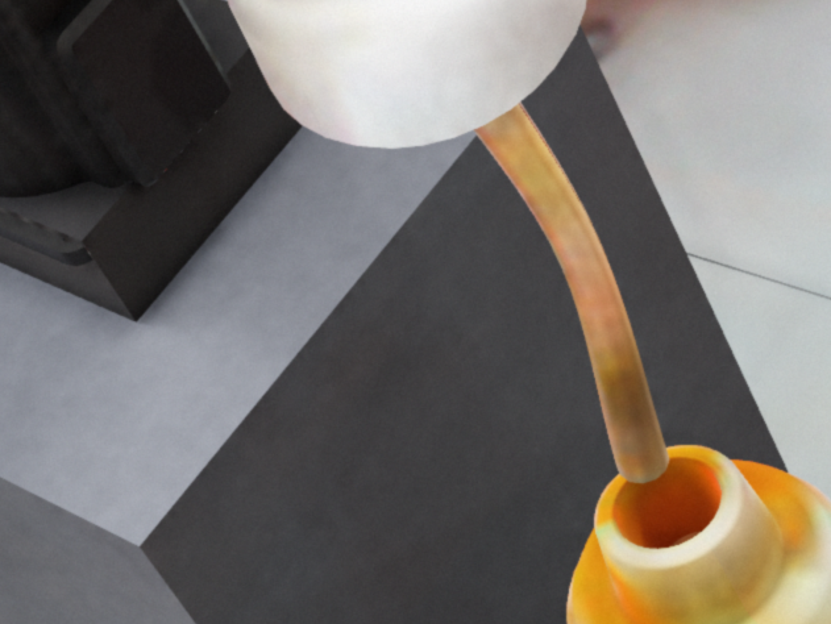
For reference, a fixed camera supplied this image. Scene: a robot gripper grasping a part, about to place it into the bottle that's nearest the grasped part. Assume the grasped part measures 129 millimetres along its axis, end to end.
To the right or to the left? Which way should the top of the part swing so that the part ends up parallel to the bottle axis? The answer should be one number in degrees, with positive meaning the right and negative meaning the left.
-2

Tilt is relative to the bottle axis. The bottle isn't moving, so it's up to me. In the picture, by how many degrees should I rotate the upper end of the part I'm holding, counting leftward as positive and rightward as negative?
2°

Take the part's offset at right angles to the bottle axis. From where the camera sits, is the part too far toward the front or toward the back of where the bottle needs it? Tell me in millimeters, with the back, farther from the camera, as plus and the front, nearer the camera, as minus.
-2.6 mm

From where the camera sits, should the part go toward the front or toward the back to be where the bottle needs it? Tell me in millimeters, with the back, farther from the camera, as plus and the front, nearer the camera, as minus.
+2.6 mm

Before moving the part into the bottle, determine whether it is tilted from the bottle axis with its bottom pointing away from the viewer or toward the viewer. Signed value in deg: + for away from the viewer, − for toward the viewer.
4

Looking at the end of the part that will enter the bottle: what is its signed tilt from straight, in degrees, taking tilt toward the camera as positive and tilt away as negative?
-4°

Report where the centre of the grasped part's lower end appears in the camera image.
[644, 465]

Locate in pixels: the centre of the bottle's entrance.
[667, 503]

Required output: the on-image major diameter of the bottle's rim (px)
111 px

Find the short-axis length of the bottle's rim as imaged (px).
83 px

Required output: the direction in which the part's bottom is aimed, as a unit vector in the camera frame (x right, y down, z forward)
[0.28, 0.59, 0.76]

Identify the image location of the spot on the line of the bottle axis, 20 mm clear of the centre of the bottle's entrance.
[621, 414]

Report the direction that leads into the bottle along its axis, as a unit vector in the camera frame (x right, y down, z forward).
[0.33, 0.62, 0.71]

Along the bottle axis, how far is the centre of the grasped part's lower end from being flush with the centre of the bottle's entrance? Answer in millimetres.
12.0 mm

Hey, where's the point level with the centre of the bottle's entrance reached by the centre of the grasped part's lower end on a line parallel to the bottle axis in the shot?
[672, 518]

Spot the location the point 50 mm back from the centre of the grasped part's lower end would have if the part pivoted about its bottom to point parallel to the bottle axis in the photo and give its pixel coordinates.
[517, 219]
